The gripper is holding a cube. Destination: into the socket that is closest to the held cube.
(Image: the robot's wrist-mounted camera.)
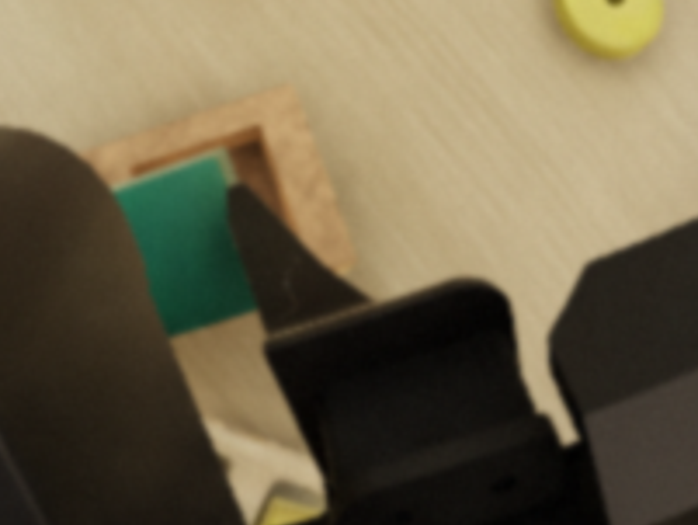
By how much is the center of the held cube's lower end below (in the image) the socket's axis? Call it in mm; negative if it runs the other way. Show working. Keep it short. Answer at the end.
Lower end at [179, 236], socket at [215, 208]
Gap along the axis ≈ 18.8 mm
Pushed straight in, it lands at [185, 247]
Its miss has a component of 38.1 px down in the image
Scale that way ≈ 3.97 px/mm
Offset = 38.1 / 3.97 = 9.6 mm
Answer: +9.6
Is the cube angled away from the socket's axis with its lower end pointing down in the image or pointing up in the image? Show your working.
Lower end at [179, 236]
20 mm back along its center line: [166, 254]
If it were straight, that would be at [172, 221]
The difference has a component of 32.2 px down in the image
At about 4.86 px/mm, that's 32.2 / 4.86 = 6.6 mm
Its upper end leans asin(6.6 / 20) = 19° that way, so its lower end points up in the image
Answer: Up
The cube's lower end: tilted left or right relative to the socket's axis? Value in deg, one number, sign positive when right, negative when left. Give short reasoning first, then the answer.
Lower end at [179, 236]
20 mm back along its center line: [166, 254]
If it were straight, that would be at [172, 221]
The difference has a component of 6.6 px left
At about 4.9 px/mm, that's 6.6 / 4.9 = 1.3 mm
Its upper end leans asin(1.3 / 20) = 4° that way, so its lower end points right
Answer: +4
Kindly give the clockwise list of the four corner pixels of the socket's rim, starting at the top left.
[127, 167], [260, 123], [305, 249], [167, 295]
